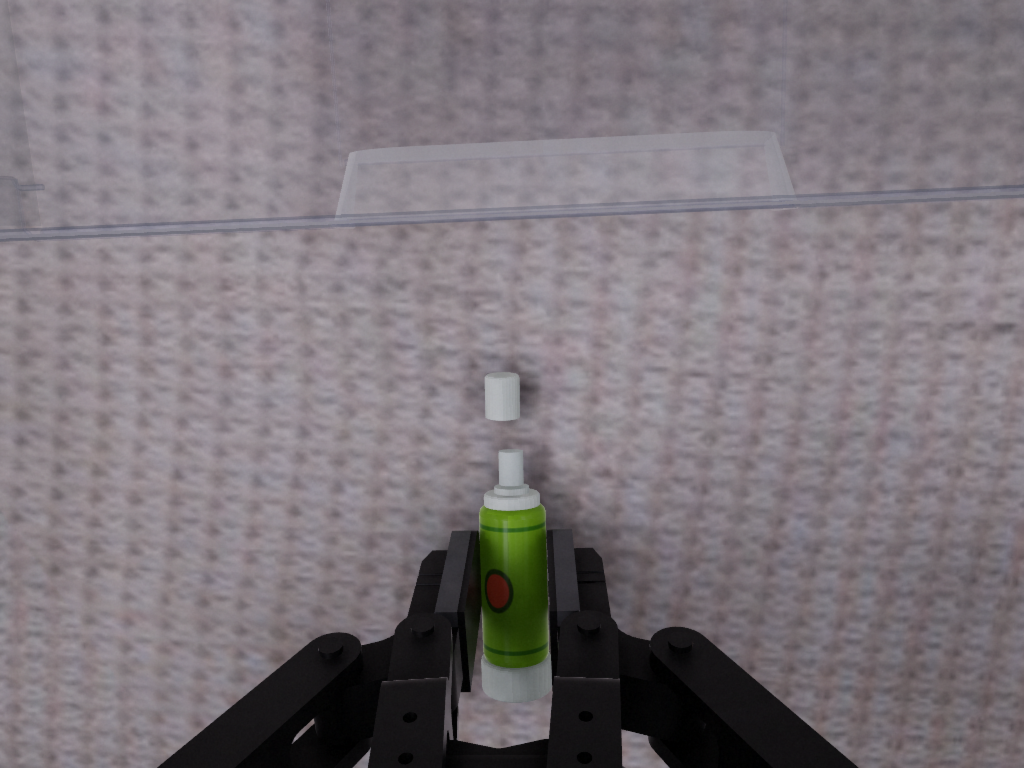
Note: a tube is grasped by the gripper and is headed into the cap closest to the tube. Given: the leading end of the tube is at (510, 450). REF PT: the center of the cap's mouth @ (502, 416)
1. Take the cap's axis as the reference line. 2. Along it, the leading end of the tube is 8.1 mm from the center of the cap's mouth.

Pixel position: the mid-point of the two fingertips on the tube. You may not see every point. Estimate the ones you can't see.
(512, 575)

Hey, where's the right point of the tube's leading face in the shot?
(523, 450)

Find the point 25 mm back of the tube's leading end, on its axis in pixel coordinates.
(513, 544)

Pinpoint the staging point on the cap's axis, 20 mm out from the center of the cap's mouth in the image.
(504, 488)

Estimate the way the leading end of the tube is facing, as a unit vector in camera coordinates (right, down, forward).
[-0.03, -1.00, -0.07]

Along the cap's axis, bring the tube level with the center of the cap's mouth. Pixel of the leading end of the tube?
(510, 420)

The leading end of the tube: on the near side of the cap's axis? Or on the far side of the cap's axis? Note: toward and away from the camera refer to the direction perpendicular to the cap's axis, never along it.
Near side

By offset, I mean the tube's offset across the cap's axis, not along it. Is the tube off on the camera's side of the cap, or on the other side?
the camera's side

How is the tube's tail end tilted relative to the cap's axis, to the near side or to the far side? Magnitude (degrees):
7.1 deg to the near side

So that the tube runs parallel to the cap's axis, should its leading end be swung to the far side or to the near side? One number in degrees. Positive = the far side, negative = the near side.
-7.1
